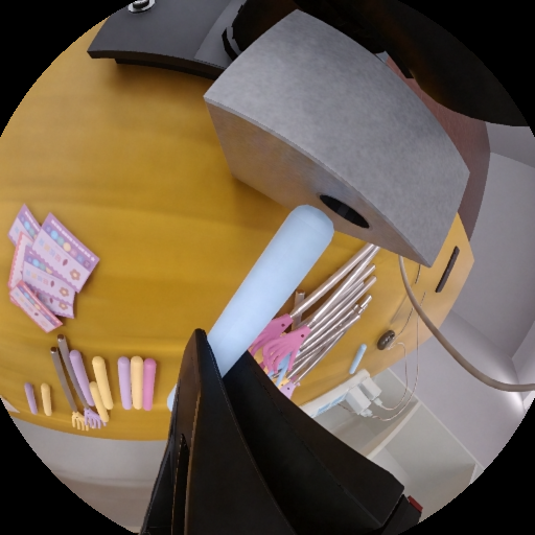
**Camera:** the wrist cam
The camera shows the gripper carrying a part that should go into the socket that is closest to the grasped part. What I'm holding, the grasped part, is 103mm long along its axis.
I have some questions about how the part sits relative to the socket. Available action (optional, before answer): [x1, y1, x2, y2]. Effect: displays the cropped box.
[210, 140, 430, 360]
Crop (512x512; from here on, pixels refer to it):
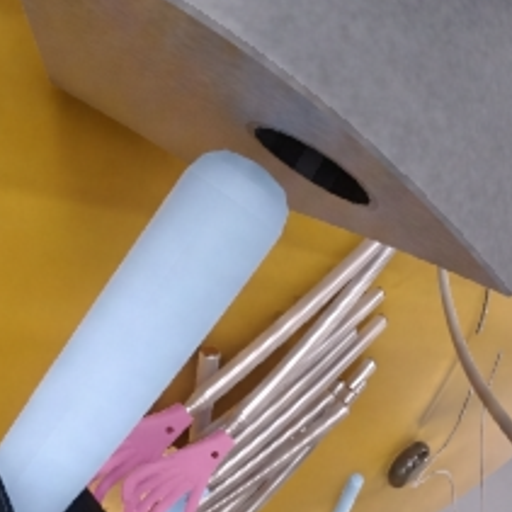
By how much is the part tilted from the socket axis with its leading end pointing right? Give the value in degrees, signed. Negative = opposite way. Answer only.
3.6
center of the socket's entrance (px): (311, 167)
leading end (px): (258, 166)
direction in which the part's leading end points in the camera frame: [0.56, -0.79, -0.24]
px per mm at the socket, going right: 8.4
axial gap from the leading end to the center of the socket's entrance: 4 mm
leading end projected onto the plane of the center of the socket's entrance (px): (274, 141)
